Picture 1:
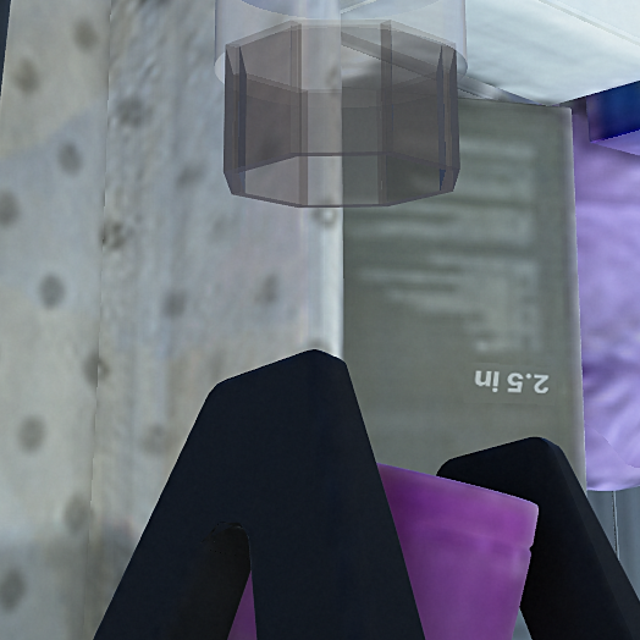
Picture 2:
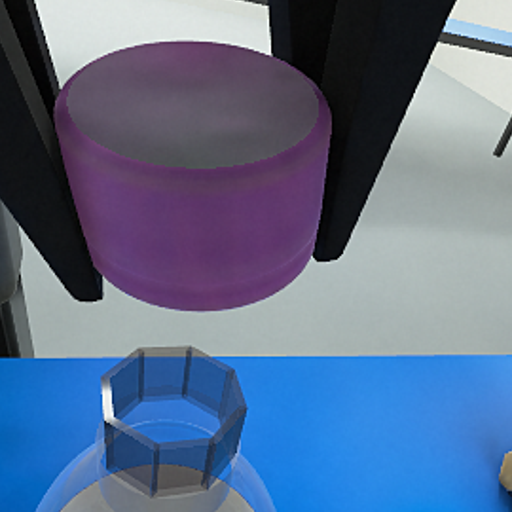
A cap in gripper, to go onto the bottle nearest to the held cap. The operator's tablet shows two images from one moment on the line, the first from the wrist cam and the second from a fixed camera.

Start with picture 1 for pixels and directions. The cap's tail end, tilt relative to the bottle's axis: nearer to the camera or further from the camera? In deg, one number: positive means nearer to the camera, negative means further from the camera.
1
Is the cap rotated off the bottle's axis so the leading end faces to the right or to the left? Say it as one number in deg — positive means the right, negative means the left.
13
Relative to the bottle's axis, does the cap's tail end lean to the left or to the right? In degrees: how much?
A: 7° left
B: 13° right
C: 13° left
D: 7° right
C
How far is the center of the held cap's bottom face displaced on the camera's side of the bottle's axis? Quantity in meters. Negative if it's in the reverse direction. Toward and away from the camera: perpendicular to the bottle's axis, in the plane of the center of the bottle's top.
0.000
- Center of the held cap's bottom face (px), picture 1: (383, 472)
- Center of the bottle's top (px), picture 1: (342, 182)
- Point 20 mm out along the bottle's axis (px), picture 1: (344, 382)
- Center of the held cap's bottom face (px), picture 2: (202, 229)
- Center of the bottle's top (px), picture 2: (174, 392)
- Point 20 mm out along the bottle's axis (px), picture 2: (184, 294)
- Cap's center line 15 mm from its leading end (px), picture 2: (197, 115)
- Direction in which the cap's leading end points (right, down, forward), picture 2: [-0.07, 0.57, 0.82]
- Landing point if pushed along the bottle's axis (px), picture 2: (184, 379)
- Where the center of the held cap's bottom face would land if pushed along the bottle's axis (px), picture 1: (378, 180)
